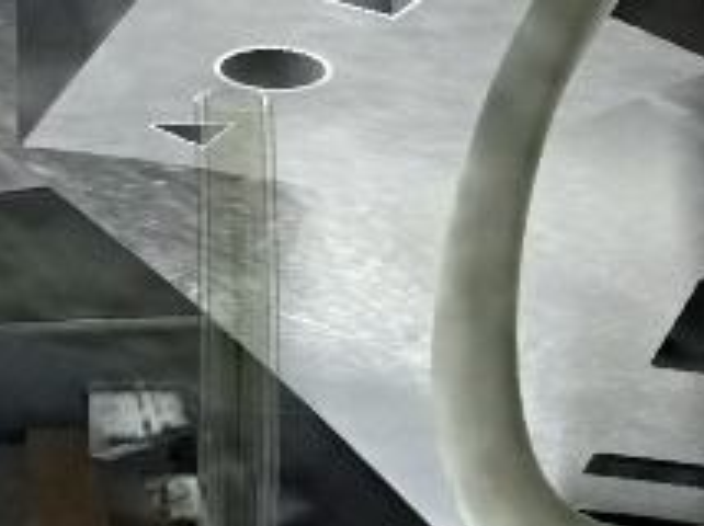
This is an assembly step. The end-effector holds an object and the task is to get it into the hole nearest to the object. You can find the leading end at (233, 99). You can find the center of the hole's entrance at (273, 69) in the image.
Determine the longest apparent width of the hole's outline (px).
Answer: 105 px
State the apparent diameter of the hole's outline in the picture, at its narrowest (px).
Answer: 40 px
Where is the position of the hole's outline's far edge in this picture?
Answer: (273, 88)
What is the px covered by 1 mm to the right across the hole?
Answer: 7.7
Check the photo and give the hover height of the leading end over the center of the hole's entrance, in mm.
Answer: 3.0 mm
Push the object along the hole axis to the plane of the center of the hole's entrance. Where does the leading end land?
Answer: (232, 80)
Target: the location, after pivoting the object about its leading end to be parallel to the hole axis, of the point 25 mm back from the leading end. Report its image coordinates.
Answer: (237, 269)
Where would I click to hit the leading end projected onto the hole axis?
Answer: (273, 89)
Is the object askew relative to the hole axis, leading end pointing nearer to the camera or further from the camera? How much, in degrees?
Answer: further, 1 degree
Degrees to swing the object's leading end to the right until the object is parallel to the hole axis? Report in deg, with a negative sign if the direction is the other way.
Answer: 0
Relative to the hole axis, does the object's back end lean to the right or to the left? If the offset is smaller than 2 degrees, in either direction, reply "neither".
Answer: neither
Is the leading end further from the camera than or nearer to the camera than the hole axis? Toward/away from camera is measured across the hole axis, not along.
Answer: further
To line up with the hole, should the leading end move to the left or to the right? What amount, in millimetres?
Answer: right, 5.3 mm
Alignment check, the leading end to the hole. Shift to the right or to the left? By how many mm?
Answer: right, 5.3 mm
